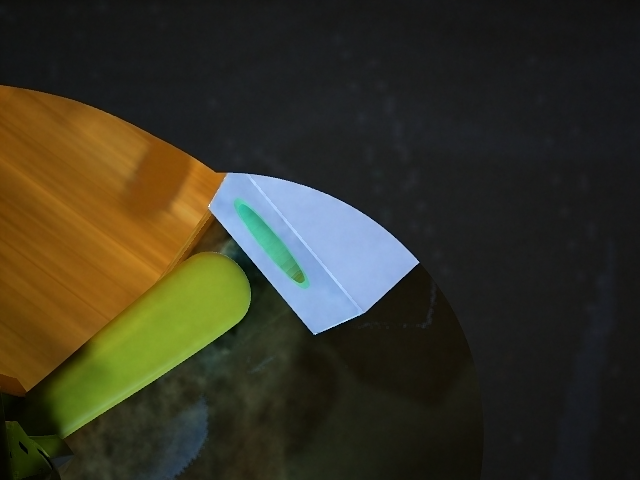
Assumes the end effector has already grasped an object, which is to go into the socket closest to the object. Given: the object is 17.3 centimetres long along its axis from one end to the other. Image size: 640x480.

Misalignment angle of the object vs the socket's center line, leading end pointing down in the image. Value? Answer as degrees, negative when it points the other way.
3
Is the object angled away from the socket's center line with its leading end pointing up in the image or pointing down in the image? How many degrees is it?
3° down
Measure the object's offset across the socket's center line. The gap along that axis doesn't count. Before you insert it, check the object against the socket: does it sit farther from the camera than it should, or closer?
Farther
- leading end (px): (241, 269)
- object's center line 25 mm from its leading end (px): (171, 321)
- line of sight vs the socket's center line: 70°
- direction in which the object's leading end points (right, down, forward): [0.73, -0.55, 0.40]
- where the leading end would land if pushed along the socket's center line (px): (268, 247)
